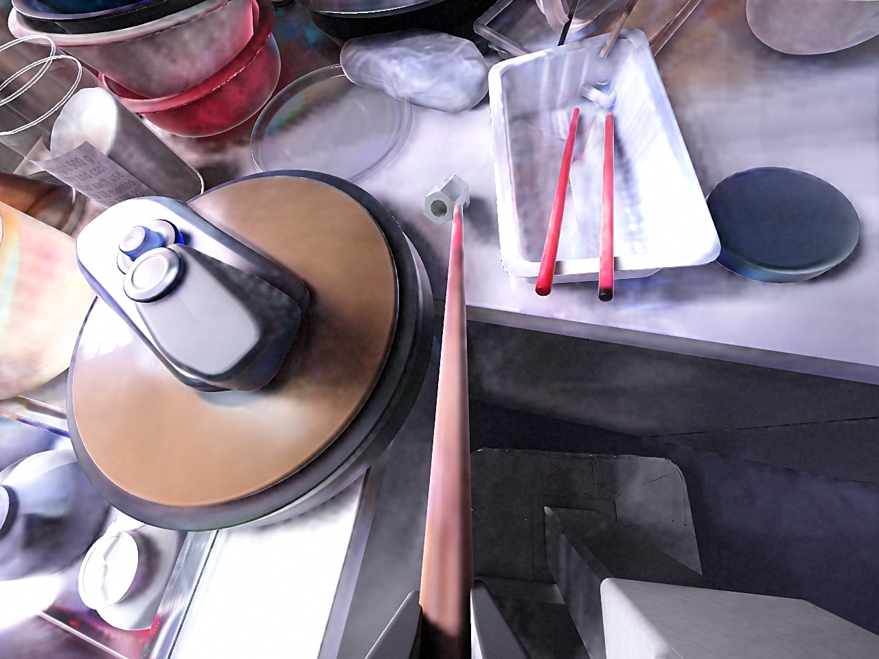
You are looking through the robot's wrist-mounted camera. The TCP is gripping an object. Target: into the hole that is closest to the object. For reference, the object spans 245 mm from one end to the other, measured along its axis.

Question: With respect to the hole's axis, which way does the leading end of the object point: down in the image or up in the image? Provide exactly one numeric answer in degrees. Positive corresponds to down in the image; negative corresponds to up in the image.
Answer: -1
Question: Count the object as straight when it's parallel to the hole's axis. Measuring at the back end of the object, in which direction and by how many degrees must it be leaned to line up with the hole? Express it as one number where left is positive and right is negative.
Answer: +12°
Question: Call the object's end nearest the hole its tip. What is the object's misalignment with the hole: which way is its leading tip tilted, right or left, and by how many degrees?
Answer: Left, 12 degrees
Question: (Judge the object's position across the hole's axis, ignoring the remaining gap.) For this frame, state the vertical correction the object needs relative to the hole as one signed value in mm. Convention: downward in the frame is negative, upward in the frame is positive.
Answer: -3.0 mm
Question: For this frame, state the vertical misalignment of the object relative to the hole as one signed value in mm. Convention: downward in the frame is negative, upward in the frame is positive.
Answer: +3.0 mm
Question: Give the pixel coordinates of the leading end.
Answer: (458, 207)
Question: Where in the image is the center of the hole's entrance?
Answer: (438, 208)
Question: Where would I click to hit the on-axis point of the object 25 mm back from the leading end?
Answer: (458, 220)
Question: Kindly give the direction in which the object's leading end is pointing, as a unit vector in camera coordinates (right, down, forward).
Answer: [0.05, -0.62, 0.78]
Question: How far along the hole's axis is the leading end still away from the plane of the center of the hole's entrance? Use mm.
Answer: 2.8 mm
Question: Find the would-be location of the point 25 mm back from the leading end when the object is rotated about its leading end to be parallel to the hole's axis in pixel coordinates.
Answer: (449, 219)
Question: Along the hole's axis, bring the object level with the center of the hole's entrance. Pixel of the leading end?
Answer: (459, 206)
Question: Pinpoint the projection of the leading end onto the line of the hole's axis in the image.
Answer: (437, 209)
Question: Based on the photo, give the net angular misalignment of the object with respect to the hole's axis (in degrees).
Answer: 12
